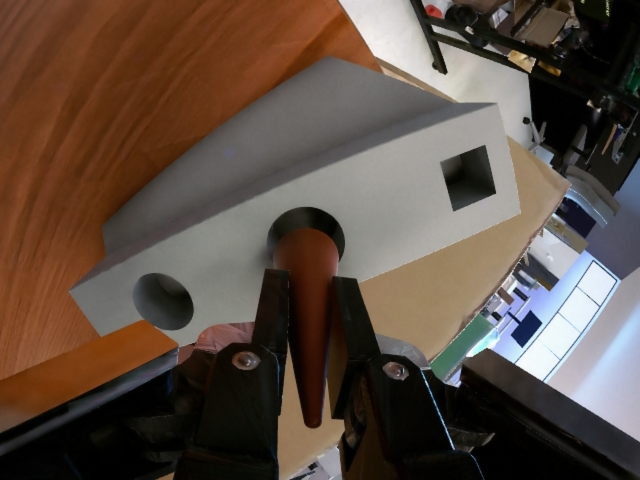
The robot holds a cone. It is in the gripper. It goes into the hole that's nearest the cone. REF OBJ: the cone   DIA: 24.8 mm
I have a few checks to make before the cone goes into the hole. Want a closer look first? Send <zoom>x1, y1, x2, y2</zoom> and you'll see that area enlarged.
<zoom>130, 150, 430, 450</zoom>
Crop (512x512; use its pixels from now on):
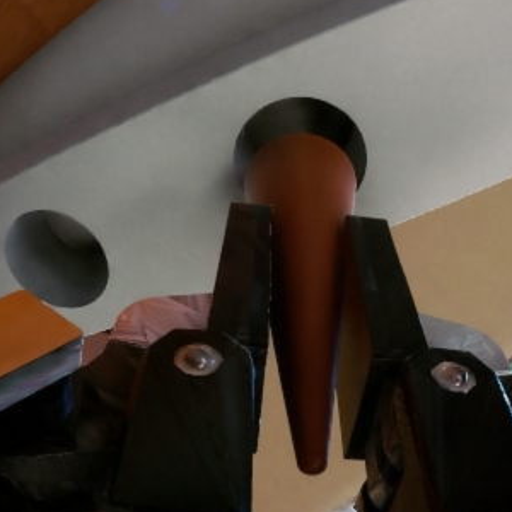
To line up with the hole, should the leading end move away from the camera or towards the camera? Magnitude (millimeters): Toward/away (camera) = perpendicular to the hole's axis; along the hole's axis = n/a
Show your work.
Leading end at [300, 185], hole at [300, 161]
Gap along the axis ≈ 1.1 mm
Pushed straight in, it lands at [300, 183]
Its miss has a component of 22.0 px away from the camera
Scale that way ≈ 4.13 px/mm
Offset = 22.0 / 4.13 = 5.3 mm
Answer: Towards, 5.3 mm
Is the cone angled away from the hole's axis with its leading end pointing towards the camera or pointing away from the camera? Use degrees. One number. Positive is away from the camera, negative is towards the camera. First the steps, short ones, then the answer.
If it were straight, the cone would be seen about 25° from end-on
It's seen about 24° from end-on
Its tail end leans 25 - 24 = 1° towards the camera, so its leading end points away from the camera
Answer: 1
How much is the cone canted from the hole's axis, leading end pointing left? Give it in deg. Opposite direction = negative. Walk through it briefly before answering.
Leading end at [300, 185]
50 mm back along its center line: [306, 327]
If it were straight, that would be at [306, 332]
The difference has a component of 0.2 px right
At about 6.97 px/mm, that's 0.2 / 6.97 = 0.0 mm
Its tail end leans asin(0.0 / 50) = 0° that way
Answer: 0
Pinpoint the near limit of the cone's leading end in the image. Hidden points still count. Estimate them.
[298, 132]
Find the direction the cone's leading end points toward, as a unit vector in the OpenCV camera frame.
[-0.05, -0.35, 0.93]
